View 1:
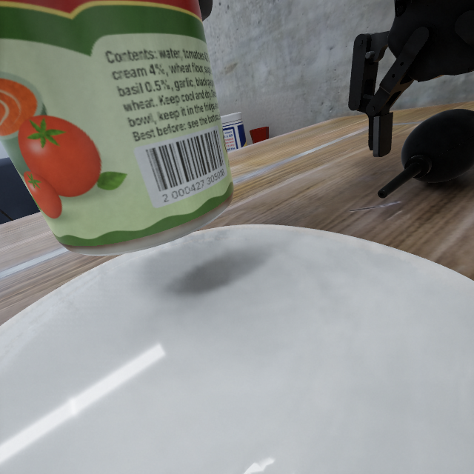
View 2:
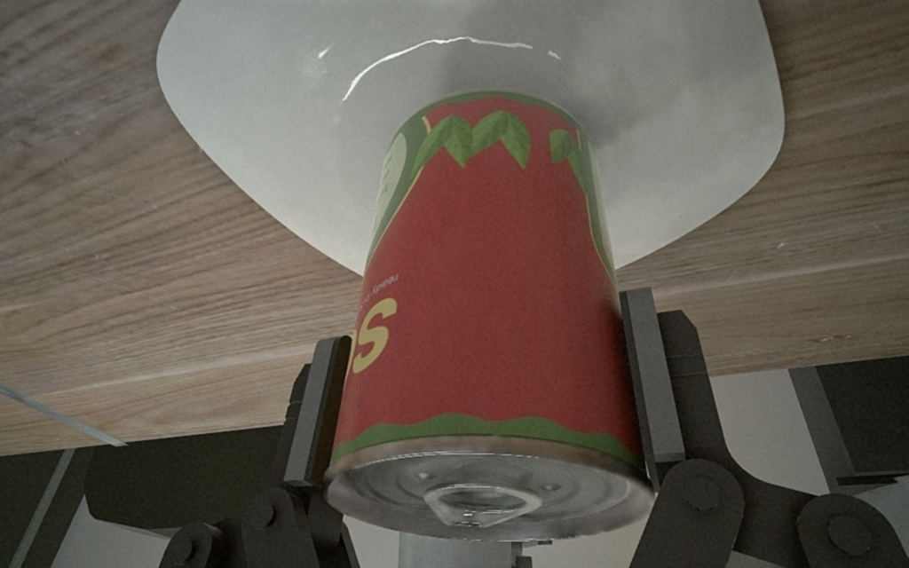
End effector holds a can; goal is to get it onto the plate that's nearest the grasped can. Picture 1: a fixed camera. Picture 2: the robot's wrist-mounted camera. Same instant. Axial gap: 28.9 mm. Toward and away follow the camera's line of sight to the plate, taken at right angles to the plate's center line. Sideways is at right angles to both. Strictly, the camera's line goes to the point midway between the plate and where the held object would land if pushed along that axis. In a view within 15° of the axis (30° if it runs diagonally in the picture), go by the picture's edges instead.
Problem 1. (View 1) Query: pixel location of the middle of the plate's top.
(160, 313)
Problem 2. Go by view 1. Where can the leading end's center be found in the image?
(154, 214)
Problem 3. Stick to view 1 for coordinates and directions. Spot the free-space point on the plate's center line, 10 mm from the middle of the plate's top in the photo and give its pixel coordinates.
(151, 291)
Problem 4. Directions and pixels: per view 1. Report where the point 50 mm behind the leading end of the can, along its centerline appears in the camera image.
(102, 67)
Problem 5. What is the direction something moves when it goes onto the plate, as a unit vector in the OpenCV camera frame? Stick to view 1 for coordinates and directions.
[0.20, 0.88, 0.44]
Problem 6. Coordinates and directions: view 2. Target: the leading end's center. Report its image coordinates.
(489, 172)
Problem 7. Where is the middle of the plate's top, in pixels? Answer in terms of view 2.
(471, 169)
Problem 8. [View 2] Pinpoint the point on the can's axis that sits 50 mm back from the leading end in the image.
(487, 302)
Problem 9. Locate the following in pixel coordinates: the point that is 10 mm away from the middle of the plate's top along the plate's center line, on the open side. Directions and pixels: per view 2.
(469, 187)
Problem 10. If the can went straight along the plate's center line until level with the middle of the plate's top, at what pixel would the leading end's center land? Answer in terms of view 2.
(491, 116)
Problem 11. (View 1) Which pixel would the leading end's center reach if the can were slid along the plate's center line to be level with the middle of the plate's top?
(176, 273)
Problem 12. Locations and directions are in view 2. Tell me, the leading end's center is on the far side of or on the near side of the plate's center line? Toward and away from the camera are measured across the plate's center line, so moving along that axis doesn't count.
near side
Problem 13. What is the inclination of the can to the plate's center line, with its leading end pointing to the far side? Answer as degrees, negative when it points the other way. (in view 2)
-1
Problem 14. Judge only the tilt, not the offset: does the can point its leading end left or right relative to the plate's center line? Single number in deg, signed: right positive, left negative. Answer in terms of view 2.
-1
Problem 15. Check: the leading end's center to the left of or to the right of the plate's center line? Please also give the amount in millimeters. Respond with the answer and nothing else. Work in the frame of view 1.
right, 11.2 mm
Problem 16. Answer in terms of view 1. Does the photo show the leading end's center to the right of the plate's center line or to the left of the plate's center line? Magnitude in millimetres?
right, 11.2 mm
